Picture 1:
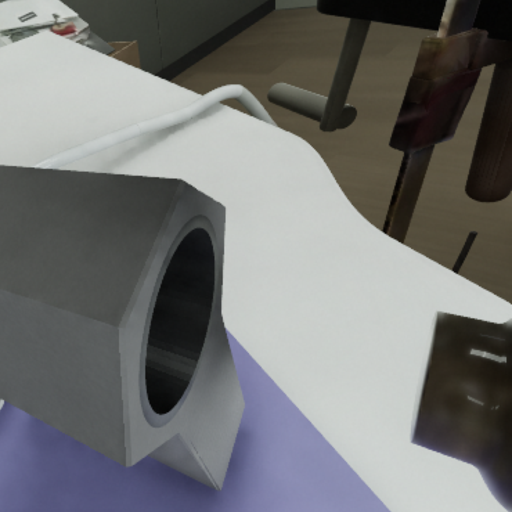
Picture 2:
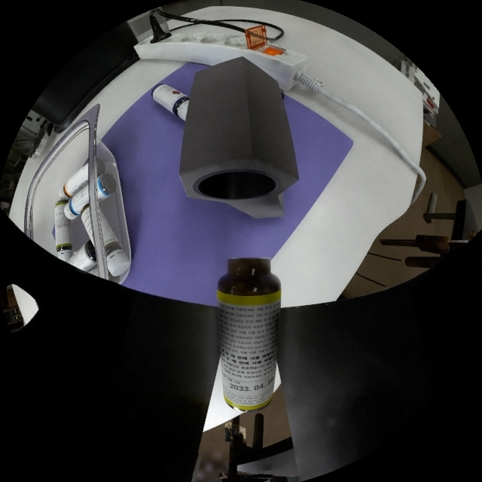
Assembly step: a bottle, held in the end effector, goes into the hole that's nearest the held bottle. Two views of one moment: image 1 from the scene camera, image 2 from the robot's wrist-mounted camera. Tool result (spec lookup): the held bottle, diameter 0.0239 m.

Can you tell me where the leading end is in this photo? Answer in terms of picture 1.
(423, 375)
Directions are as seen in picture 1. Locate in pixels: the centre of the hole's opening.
(184, 320)
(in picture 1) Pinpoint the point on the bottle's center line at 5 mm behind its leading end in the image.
(486, 393)
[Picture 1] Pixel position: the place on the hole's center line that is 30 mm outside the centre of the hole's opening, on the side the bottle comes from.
(472, 402)
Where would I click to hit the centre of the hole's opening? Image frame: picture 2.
(237, 188)
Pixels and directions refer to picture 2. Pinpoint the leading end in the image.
(249, 258)
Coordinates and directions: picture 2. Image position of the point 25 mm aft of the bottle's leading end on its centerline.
(249, 321)
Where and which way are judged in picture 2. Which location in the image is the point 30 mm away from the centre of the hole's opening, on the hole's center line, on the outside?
(240, 269)
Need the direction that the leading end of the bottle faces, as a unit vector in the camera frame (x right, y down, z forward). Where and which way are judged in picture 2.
[-0.01, -1.00, 0.05]
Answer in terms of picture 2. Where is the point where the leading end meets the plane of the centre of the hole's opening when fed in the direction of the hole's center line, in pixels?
(246, 189)
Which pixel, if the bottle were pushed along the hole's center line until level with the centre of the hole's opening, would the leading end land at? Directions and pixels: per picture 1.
(193, 313)
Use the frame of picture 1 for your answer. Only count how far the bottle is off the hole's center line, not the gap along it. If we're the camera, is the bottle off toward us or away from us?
away from us
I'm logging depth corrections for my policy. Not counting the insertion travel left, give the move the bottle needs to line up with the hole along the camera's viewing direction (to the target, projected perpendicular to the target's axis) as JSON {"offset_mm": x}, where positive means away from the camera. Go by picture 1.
{"offset_mm": -3.5}
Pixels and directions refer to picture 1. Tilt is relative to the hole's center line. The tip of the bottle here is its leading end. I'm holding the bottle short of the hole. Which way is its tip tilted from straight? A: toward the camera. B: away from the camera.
B
